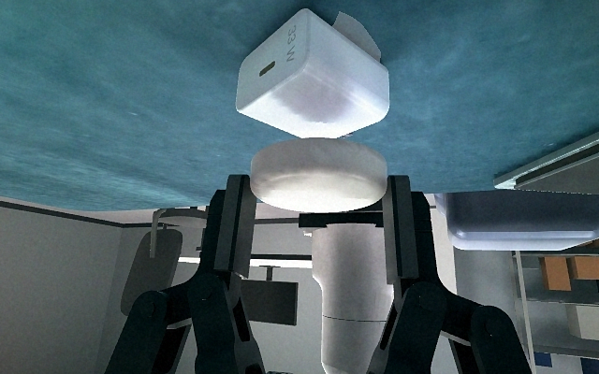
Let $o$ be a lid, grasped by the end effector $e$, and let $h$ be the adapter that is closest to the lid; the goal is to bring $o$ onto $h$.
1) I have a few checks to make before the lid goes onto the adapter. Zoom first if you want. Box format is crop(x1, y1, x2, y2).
crop(170, 0, 450, 280)
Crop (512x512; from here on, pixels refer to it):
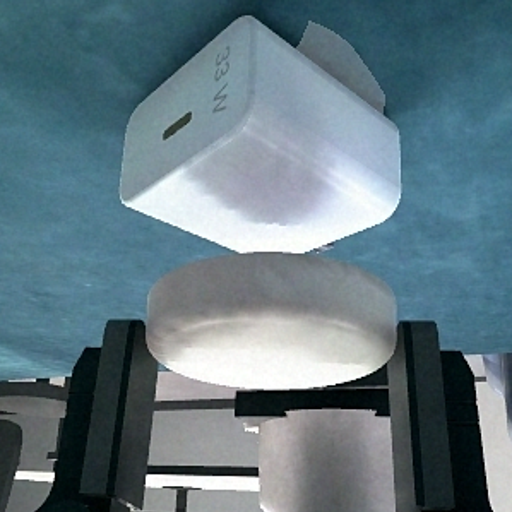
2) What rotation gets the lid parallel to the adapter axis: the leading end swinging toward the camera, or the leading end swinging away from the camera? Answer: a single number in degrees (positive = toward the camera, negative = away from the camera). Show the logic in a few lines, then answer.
If it were straight, the lid would be seen about 71° from end-on
It's seen about 67° from end-on
Its rear end leans 71 - 67 = 4° toward the camera, so its leading end points away from the camera
Answer: 4
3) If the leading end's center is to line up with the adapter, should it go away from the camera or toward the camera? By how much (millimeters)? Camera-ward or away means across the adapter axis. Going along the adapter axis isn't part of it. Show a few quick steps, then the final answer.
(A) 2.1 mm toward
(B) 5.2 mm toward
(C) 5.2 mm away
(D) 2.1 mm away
Leading end at [270, 308], adapter at [257, 214]
Gap along the axis ≈ 26.4 mm
Pushed straight on, it lands at [273, 204]
Its miss has a component of 10.4 px toward the camera
Scale that way ≈ 2.01 px/mm
Offset = 10.4 / 2.01 = 5.2 mm
Answer: C
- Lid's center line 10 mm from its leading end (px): [269, 350]
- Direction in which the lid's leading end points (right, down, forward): [0.04, -0.94, 0.33]
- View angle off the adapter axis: 62°
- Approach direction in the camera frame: [0.05, -0.96, 0.27]
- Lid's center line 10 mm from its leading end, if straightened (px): [268, 350]
